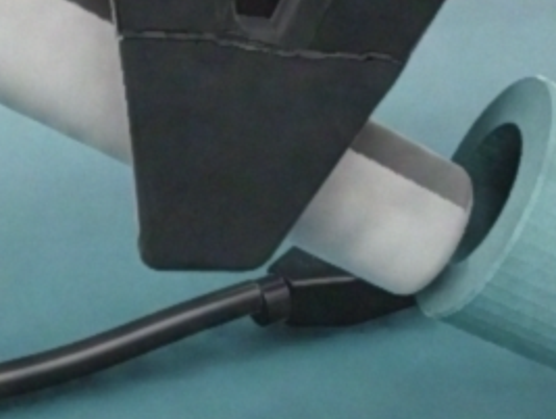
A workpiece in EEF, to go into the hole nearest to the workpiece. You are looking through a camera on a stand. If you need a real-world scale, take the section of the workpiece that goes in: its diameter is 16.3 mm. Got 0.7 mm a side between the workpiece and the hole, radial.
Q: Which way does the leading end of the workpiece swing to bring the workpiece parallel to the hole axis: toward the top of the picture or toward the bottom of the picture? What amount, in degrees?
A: 2.5 deg up
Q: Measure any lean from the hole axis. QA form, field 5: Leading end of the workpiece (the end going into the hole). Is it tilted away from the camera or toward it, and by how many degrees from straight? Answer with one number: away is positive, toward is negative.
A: 2.0°
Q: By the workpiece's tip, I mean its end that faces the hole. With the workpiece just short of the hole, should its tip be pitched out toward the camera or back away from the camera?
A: Out toward the camera
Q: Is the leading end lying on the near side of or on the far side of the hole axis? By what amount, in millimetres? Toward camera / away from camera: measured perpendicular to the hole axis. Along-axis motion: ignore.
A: 2.6 mm to the far side
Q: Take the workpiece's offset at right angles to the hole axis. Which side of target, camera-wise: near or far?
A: Far.
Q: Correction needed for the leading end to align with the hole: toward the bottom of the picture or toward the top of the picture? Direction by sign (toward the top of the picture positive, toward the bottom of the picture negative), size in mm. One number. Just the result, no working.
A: 6.3
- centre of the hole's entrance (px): (479, 192)
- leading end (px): (438, 235)
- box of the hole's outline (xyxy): [438, 122, 522, 264]
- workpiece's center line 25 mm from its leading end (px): (242, 134)
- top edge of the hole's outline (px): (513, 121)
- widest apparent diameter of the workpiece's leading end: 141 px
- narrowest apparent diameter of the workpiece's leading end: 51 px
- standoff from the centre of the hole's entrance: 1.3 mm
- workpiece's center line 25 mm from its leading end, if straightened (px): (235, 142)
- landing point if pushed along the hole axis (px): (448, 239)
